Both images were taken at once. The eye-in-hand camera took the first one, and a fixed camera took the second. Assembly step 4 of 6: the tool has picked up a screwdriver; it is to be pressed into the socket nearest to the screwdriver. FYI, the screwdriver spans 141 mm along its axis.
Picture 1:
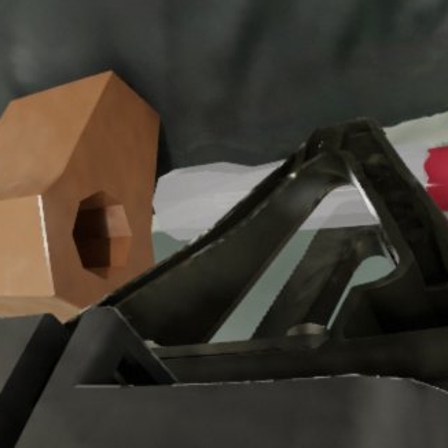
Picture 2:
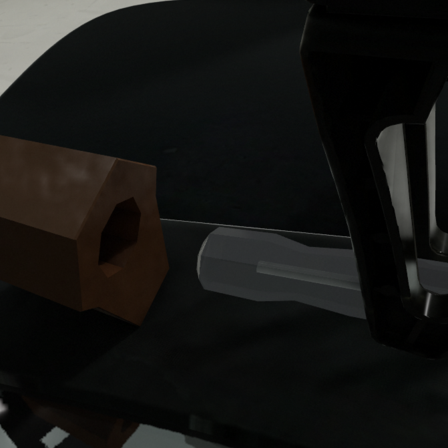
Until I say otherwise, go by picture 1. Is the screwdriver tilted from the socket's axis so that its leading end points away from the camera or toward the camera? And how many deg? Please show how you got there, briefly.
If it were straight, the screwdriver would be seen about 55° from end-on
It's seen about 49° from end-on
Its tail end leans 55 - 49 = 6° toward the camera, so its leading end points away from the camera
Final answer: away, 6°
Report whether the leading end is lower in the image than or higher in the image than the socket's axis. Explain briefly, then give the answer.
Leading end at (170, 205), socket at (103, 234)
Gap along the axis ≈ 22.7 mm
Pushed straight in, it lands at (99, 213)
Its miss has a component of 21.6 px up in the image
Scale that way ≈ 3.85 px/mm
Offset = 21.6 / 3.85 = 5.6 mm
Final answer: higher
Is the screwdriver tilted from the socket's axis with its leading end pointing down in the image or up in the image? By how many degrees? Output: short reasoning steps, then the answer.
Leading end at (170, 205)
50 mm back along its center line: (365, 186)
If it were straight, that would be at (373, 180)
The difference has a component of 6.1 px down in the image
At about 5.06 px/mm, that's 6.1 / 5.06 = 1.2 mm
Its tail end leans asin(1.2 / 50) = 1° that way, so its leading end points up in the image
Final answer: up, 1°
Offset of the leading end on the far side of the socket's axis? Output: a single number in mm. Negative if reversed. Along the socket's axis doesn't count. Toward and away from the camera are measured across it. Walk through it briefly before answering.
Picture 1: leading end at (170, 205), socket at (103, 234)
Picture 2: leading end at (204, 257), socket at (120, 238)
Let g be the gap along the axis, d the offset away from picture 1's camera, and s the offset downward in picture 1
s ≈ -5.6 mm
In picture 1 it looks 16.4 mm out along the axis: 0.75 g + 0.66 d + 0.02 s = 16.4
In picture 2 it looks -1.3 mm across the axis (down is positive): 0.99 d + 0.11 s = -1.3
Solving: g = 22.6 mm, d = -0.7 mm
Final answer: -0.7
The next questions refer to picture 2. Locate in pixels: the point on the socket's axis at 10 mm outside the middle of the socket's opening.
(152, 247)
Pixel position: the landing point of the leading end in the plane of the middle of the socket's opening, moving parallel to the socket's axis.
(129, 235)
